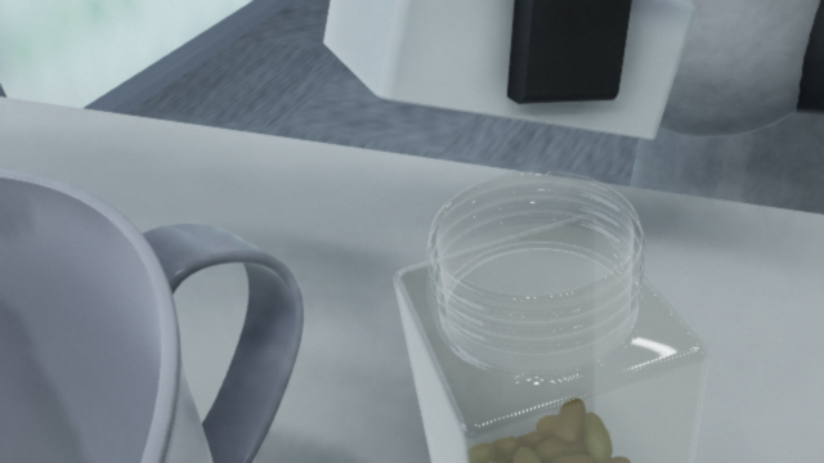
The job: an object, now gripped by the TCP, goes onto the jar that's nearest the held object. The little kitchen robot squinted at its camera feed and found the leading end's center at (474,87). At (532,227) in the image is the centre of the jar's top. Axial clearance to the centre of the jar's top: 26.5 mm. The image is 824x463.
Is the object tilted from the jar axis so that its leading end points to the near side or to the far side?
near side
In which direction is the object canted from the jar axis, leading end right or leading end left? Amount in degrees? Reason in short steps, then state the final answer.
Leading end at (474,87)
10 mm back along its center line: (485,40)
If it were straight, that would be at (470,43)
The difference has a component of 15.2 px right
At about 4.82 px/mm, that's 15.2 / 4.82 = 3.2 mm
Its rear end leans asin(3.2 / 10) = 19° that way, so its leading end points left
So: 19° left
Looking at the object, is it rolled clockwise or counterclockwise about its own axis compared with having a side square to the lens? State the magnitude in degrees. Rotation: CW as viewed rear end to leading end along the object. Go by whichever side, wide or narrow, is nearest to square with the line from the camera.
23° counterclockwise
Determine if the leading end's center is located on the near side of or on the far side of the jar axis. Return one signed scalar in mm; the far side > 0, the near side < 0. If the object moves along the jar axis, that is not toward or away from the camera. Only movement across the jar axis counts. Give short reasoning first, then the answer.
Leading end at (474,87), jar at (532,227)
Gap along the axis ≈ 26.5 mm
Pushed straight on, it lands at (484,188)
Its miss has a component of 43.1 px to the far side
Scale that way ≈ 2.59 px/mm
Offset = 43.1 / 2.59 = 16.6 mm
So: 16.6
